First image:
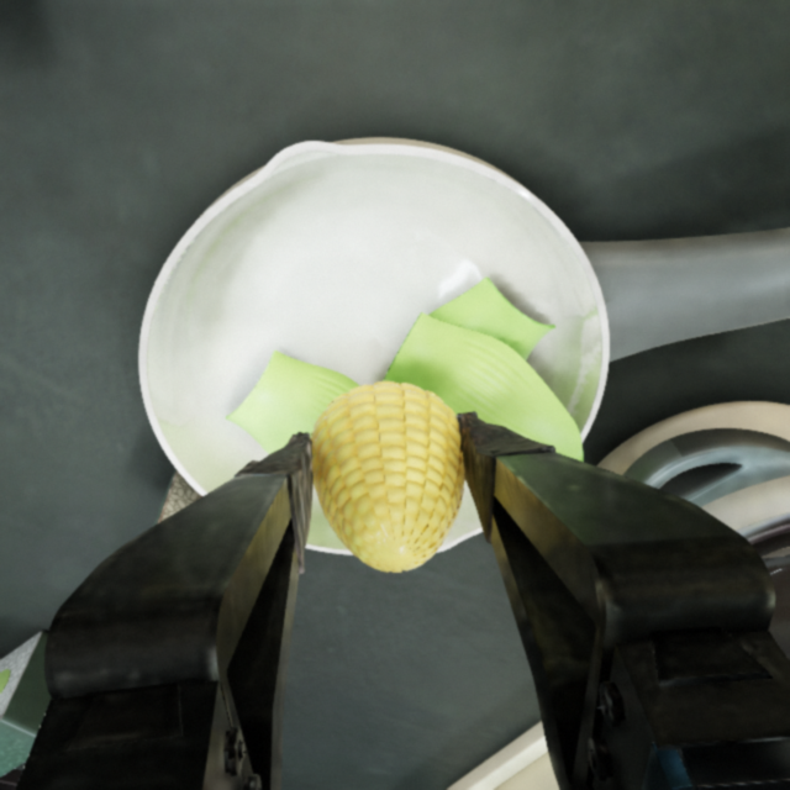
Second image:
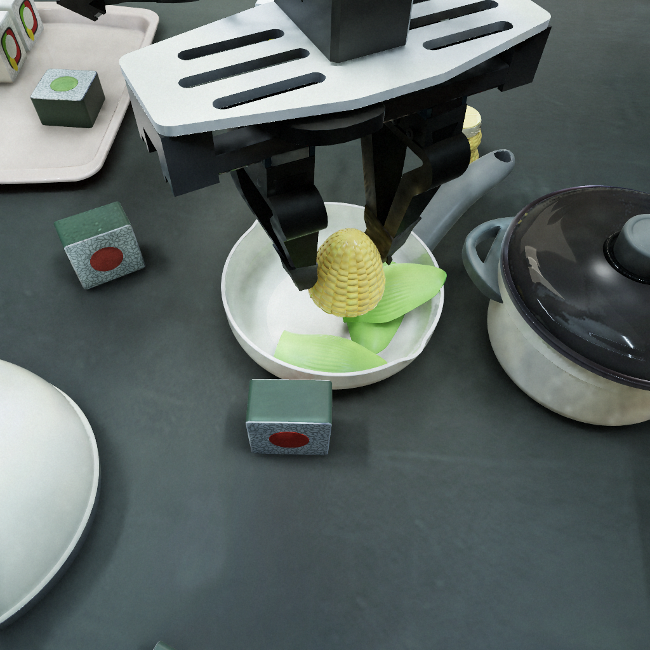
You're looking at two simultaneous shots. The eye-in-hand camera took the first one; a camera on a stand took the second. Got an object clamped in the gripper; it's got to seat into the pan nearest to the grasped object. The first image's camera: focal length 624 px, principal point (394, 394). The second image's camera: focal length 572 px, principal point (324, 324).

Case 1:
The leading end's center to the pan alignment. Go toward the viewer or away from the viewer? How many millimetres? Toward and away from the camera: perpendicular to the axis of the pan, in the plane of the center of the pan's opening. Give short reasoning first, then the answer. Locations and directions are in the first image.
The first image: leading end at (387, 443), pan at (379, 391)
The second image: leading end at (345, 287), pan at (332, 280)
Let g be the gap along the axis, d the offset away from the first image's camera, and s the offset to the right in the first image
s ≈ 0.7 mm
In the first image it looks 13.2 mm out along the axis: 0.53 g + 0.85 d = 13.2
In the second image it looks -3.0 mm out along the axis: 0.63 g - 0.65 d + 0.43 s = -3.0
Solving: g = 6.6 mm, d = 11.4 mm
Answer: 11.4 mm toward

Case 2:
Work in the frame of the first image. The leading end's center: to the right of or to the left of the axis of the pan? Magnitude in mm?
0.7 mm right

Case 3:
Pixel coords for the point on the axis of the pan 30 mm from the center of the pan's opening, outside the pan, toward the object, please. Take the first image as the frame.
(386, 466)

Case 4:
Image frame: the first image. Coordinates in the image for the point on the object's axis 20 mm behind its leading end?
(392, 496)

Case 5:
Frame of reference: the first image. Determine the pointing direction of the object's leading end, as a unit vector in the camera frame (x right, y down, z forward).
[-0.07, -0.54, 0.84]

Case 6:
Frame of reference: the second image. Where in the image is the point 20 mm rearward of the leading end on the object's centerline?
(348, 261)

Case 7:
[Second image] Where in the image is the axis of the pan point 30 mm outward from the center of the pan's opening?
(334, 241)

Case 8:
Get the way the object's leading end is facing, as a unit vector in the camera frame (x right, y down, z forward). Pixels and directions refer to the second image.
[-0.03, 0.57, 0.82]

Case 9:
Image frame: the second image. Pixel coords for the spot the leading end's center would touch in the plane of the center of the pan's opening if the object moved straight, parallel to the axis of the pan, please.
(344, 295)

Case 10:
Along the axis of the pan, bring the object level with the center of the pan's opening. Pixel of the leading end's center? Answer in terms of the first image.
(385, 428)

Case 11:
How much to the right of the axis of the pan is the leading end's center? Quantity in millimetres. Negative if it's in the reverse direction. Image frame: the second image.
7.2

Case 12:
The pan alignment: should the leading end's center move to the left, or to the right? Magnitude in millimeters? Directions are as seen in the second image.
7.2 mm left
